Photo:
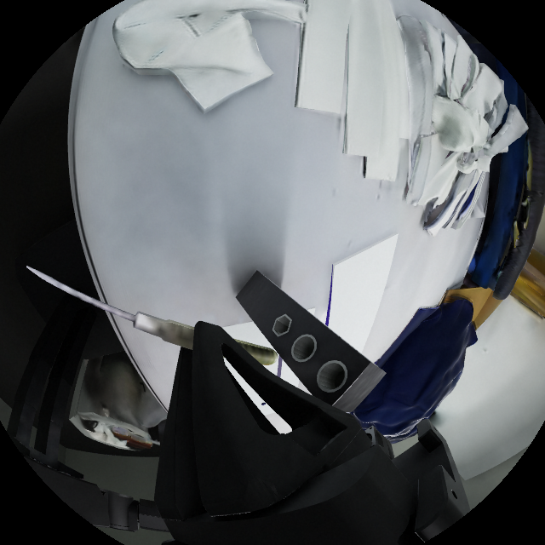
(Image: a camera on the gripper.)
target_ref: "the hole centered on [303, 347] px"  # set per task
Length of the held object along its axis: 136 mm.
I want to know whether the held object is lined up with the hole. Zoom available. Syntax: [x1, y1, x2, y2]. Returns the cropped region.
[230, 310, 330, 410]
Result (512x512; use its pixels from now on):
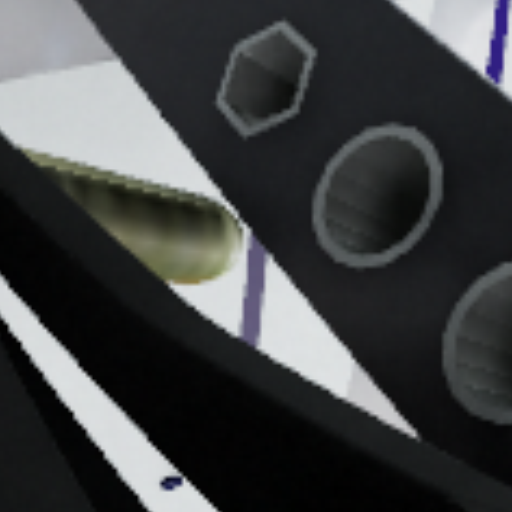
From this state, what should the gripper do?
Tilt the held object's back end 7° up in the image and 5° away from the camera, pivoting on its leading end. Move the held object 1.36 cm up in the image and 1.38 cm toward the camera. Then slide it straight in.
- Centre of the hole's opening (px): [375, 195]
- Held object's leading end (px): [222, 245]
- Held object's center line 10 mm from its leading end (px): [168, 235]
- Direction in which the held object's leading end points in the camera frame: [0.63, 0.41, 0.66]
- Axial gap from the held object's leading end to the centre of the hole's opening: 0.59 cm
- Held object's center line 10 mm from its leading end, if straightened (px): [168, 223]
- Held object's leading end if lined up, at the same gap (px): [349, 181]
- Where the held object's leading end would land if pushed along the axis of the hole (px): [250, 257]
